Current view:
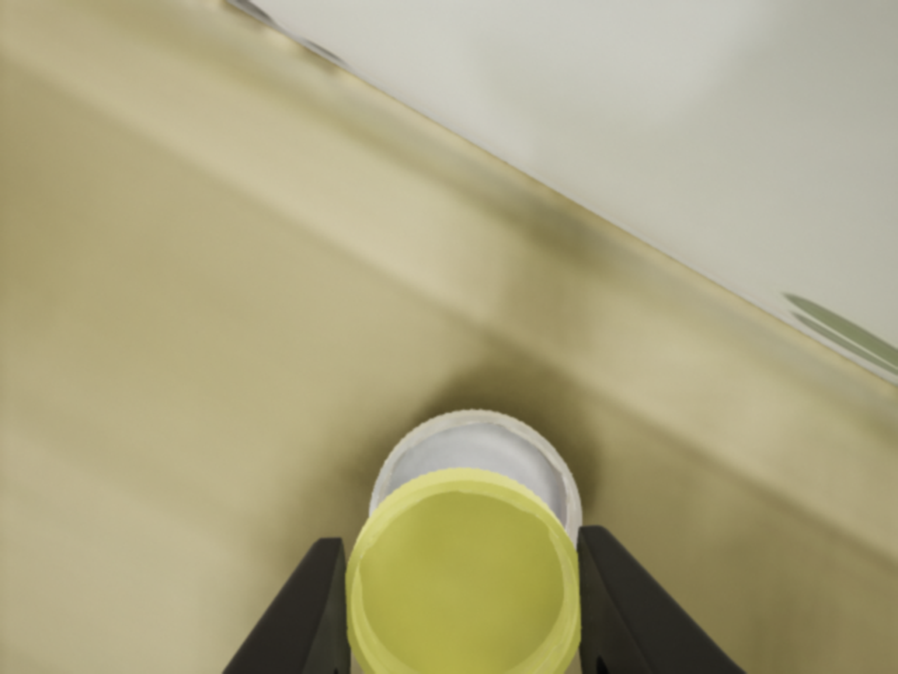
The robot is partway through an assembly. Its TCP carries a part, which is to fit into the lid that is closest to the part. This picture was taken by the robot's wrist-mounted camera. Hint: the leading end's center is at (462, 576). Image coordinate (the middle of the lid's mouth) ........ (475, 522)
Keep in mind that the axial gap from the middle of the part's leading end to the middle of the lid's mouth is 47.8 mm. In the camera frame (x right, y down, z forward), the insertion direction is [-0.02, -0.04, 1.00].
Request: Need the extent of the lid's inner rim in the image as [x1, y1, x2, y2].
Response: [374, 421, 576, 621]

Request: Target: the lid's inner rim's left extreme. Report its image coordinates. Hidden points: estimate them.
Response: (373, 522)

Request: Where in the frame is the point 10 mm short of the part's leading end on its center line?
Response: (464, 600)

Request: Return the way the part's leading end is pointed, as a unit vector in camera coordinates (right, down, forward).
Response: [-0.01, -0.03, 1.00]

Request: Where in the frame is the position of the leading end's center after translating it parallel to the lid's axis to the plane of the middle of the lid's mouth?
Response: (453, 498)

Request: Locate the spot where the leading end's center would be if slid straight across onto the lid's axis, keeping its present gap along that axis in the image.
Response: (493, 608)

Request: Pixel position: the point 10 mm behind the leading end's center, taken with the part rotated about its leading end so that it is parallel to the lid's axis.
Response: (465, 601)

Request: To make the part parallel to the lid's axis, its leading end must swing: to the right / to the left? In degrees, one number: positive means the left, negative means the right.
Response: 0.3

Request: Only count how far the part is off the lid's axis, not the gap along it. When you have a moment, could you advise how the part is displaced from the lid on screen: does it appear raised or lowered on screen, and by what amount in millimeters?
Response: Raised, 4 mm

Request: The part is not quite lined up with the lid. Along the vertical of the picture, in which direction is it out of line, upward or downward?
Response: Upward

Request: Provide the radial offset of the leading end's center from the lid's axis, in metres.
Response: 0.006 m
